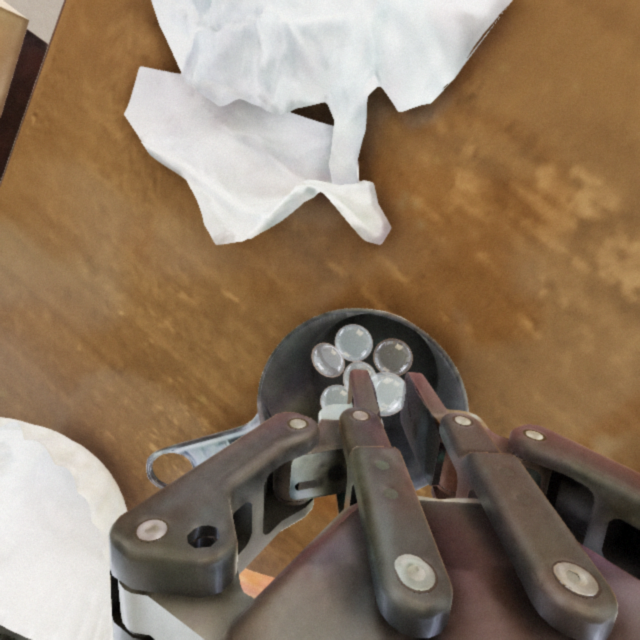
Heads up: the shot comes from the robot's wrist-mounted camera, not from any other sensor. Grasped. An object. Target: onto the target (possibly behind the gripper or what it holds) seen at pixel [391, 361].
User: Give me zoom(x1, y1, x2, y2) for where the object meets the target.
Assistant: zoom(320, 340, 420, 440)
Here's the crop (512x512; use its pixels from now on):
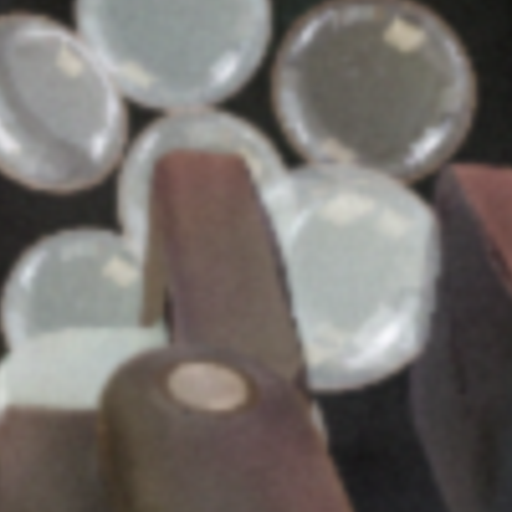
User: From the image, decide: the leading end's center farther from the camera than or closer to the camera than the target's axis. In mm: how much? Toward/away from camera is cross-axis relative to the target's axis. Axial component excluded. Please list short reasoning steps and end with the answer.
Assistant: Leading end at (321, 254), target at (365, 110)
Gap along the axis ≈ 32.6 mm
Pushed straight on, it lands at (367, 113)
Its miss has a component of 1.7 px farther from the camera
Scale that way ≈ 10.02 px/mm
Offset = 1.7 / 10.02 = 0.2 mm
=> 0.2 mm farther
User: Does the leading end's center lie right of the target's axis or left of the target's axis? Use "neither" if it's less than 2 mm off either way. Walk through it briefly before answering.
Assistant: Leading end at (321, 254), target at (365, 110)
Gap along the axis ≈ 32.6 mm
Pushed straight on, it lands at (367, 113)
Its miss has a component of 2.5 px right
Scale that way ≈ 10.94 px/mm
Offset = 2.5 / 10.94 = 0.2 mm
=> neither
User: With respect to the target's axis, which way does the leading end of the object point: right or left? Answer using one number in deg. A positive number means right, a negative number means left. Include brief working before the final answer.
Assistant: Leading end at (321, 254)
10 mm back along its center line: (340, 325)
If it were straight, that would be at (303, 309)
The difference has a component of 40.3 px right
At about 13.66 px/mm, that's 40.3 / 13.66 = 3.0 mm
Its tail end leans asin(3.0 / 10) = 17° that way, so its leading end points left
=> -17
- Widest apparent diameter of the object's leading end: 228 px
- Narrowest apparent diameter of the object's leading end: 194 px
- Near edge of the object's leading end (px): (354, 157)
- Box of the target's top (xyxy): [303, 52, 426, 167]
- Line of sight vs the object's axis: 32°
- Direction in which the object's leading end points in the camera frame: [0.00, -0.37, 0.93]
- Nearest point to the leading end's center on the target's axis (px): (318, 252)
